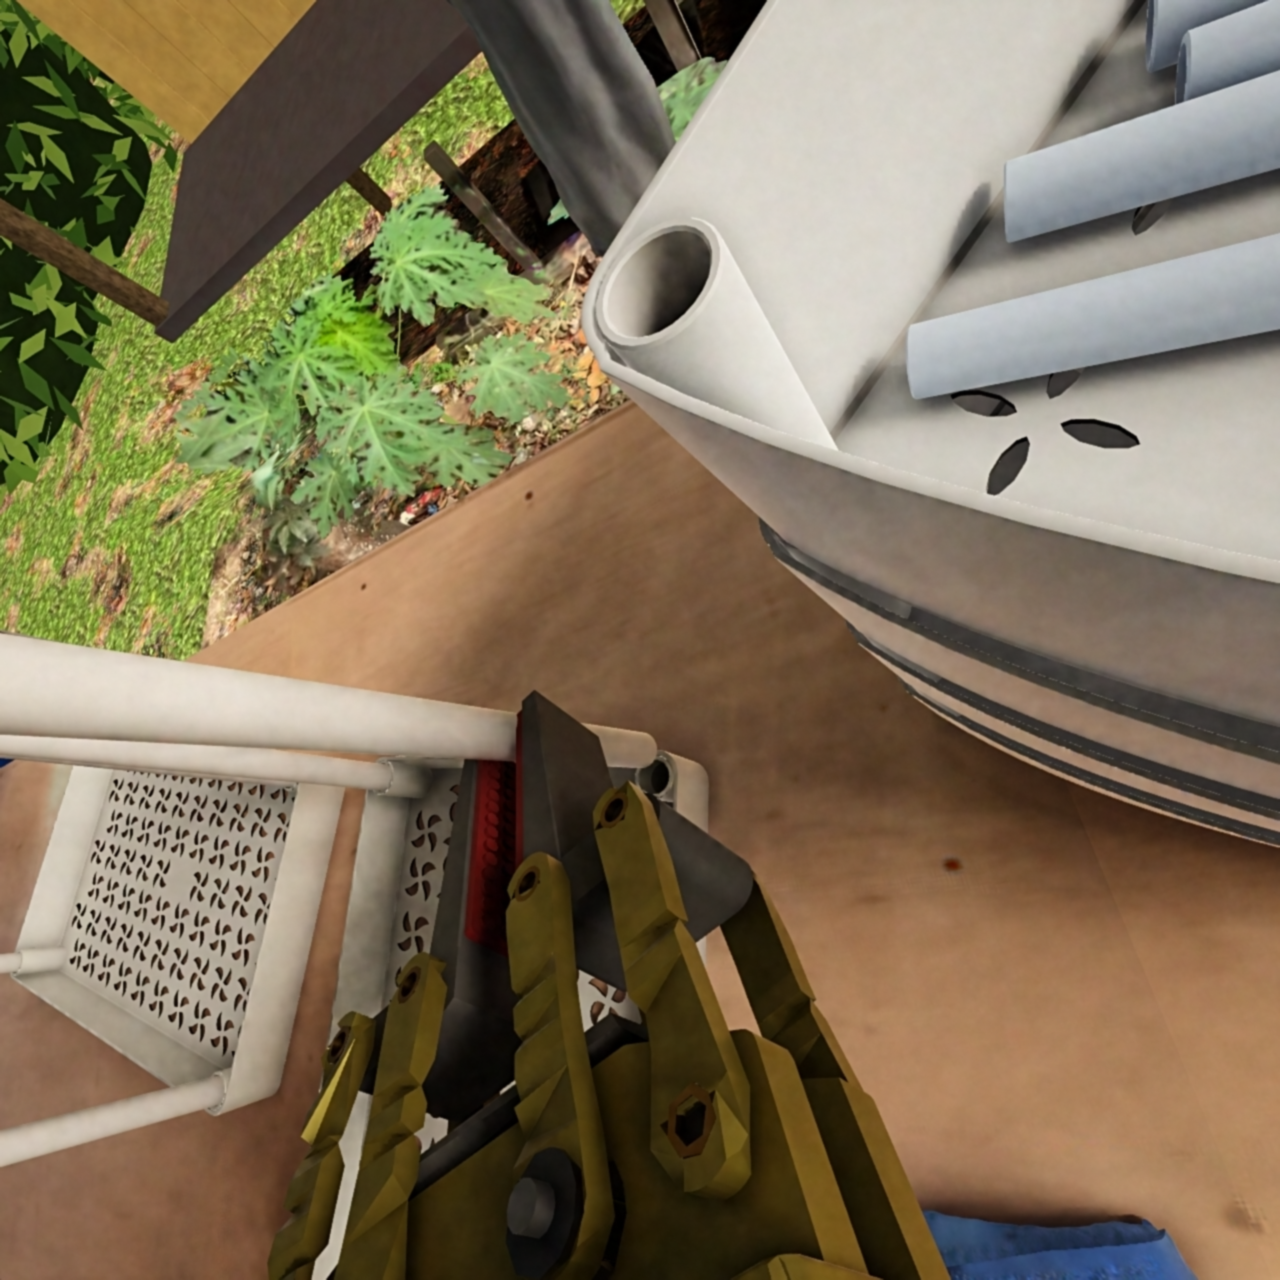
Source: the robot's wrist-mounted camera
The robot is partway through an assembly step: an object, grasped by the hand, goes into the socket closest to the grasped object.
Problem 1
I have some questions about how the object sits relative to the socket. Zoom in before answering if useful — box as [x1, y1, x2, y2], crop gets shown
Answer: [580, 690, 700, 810]
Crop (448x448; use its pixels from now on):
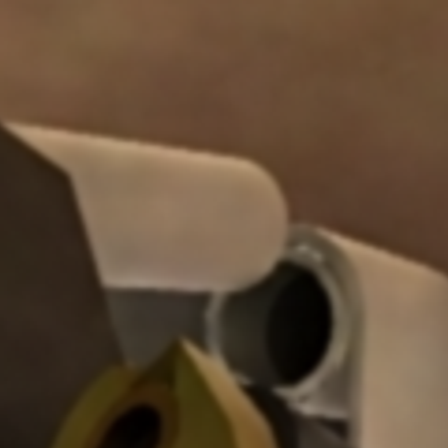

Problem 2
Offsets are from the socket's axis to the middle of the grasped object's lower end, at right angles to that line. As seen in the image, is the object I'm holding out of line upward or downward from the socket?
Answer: upward

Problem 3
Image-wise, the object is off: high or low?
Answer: High

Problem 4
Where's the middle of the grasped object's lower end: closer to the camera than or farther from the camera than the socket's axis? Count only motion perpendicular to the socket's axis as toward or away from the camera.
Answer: Closer

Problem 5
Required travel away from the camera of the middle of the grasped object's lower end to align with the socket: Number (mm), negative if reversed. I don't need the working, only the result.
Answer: 1.2

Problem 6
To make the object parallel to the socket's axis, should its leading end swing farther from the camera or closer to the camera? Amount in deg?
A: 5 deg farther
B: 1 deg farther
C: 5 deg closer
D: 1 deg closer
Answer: C

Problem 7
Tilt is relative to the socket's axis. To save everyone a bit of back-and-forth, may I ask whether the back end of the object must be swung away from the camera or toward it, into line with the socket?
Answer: Away
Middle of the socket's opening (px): [274, 323]
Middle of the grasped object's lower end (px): [230, 224]
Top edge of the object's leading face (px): [241, 159]
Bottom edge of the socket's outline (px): [261, 388]
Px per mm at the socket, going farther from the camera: 8.9
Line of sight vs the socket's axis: 30 deg
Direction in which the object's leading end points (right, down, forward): [0.46, 0.19, 0.87]
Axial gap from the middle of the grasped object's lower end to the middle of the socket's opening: 13.8 mm
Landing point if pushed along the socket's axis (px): [302, 242]
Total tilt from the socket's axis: 6 deg
